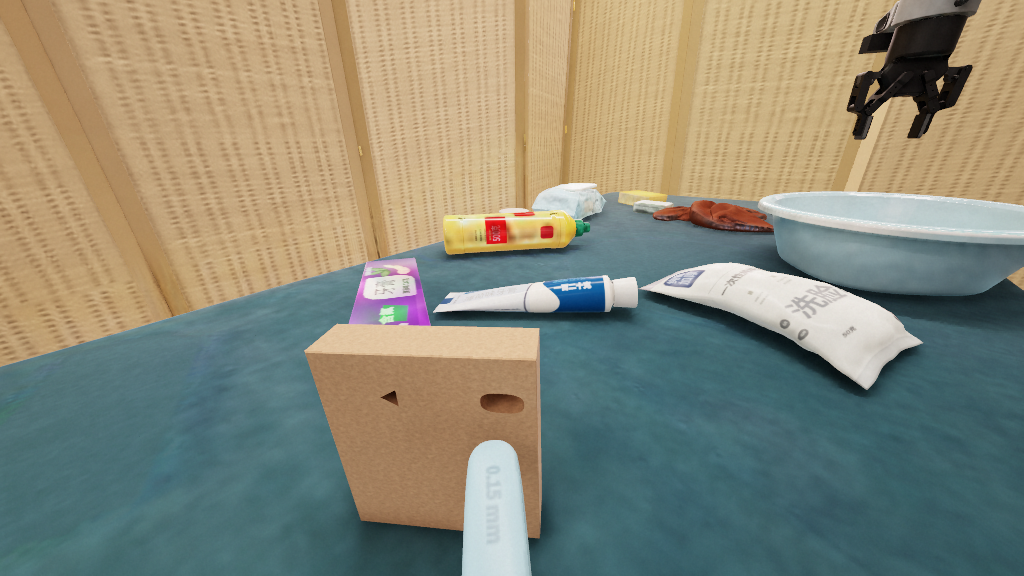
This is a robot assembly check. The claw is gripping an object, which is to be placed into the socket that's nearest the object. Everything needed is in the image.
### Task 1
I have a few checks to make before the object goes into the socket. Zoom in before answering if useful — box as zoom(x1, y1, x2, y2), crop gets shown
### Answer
zoom(320, 316, 580, 576)
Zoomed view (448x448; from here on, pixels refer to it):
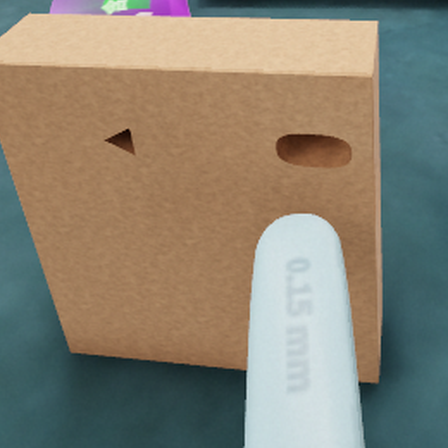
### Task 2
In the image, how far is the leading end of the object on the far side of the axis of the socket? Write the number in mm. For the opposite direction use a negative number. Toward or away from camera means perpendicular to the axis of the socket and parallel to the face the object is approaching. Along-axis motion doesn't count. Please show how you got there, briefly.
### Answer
Leading end at [298, 216], socket at [313, 151]
Gap along the axis ≈ 16.2 mm
Pushed straight in, it lands at [312, 153]
Its miss has a component of 2.5 px farther from the camera
Scale that way ≈ 3.74 px/mm
Offset = 2.5 / 3.74 = 0.7 mm
So: 0.7
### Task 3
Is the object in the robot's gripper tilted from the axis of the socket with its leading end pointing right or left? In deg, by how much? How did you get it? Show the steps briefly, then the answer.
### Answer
Leading end at [298, 216]
30 mm back along its center line: [298, 400]
If it were straight, that would be at [260, 395]
The difference has a component of 38.6 px right
At about 7.42 px/mm, that's 38.6 / 7.42 = 5.2 mm
Its back end leans asin(5.2 / 30) = 10° that way, so its leading end points left
So: left, 10 degrees
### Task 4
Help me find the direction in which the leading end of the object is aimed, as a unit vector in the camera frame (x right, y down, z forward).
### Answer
[-0.05, -0.42, 0.91]
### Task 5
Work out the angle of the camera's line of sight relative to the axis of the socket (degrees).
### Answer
43 degrees
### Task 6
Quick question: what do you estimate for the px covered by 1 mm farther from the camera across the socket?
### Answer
3.7
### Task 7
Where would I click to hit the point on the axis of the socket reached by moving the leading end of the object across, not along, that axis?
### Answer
[300, 214]
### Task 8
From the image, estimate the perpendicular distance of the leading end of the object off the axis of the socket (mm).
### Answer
0.7 mm
